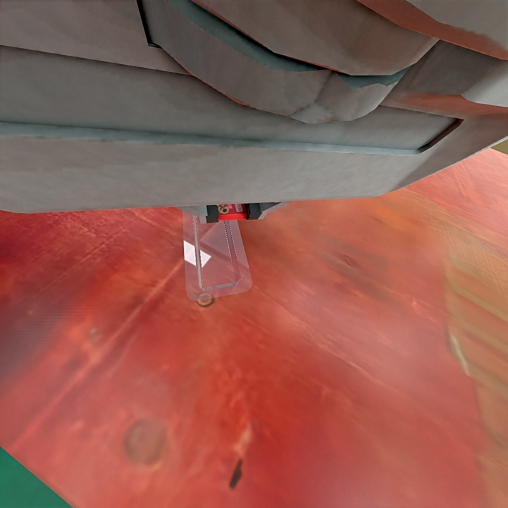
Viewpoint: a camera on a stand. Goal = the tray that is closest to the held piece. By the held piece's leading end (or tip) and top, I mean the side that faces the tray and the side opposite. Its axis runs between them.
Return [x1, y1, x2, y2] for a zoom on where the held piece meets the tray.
[140, 120, 330, 310]
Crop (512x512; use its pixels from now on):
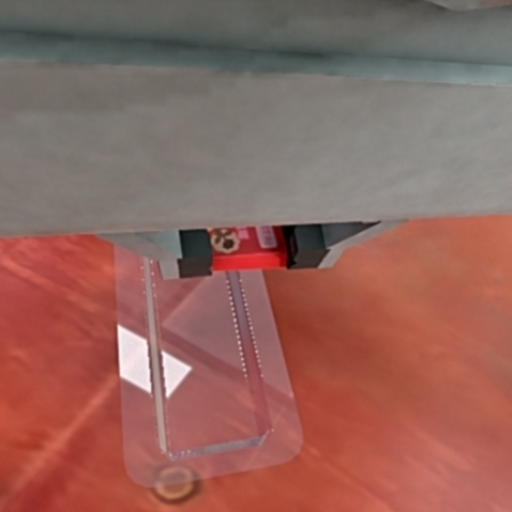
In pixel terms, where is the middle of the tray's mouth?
(190, 266)
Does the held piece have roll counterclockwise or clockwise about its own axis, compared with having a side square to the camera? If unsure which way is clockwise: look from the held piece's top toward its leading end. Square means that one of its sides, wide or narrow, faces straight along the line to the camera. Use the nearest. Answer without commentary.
counterclockwise
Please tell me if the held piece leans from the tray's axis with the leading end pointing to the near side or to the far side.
far side
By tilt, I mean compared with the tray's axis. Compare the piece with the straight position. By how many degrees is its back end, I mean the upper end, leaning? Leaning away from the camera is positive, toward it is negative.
-7°
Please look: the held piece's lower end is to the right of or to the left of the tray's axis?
right
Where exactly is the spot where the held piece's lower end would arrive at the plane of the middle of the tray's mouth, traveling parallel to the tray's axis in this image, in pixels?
(244, 260)
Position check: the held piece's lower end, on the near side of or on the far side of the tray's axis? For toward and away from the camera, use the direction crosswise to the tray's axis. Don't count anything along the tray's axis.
far side
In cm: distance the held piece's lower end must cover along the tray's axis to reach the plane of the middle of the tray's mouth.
0.5 cm
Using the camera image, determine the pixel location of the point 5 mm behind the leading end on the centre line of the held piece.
(246, 238)
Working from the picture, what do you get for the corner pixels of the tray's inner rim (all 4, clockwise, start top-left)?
(132, 147), (210, 148), (273, 434), (159, 454)
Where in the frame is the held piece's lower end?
(245, 248)
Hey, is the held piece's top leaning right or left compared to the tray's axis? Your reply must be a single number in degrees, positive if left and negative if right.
-1
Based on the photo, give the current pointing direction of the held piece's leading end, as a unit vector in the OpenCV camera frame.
[-0.20, 0.40, 0.90]
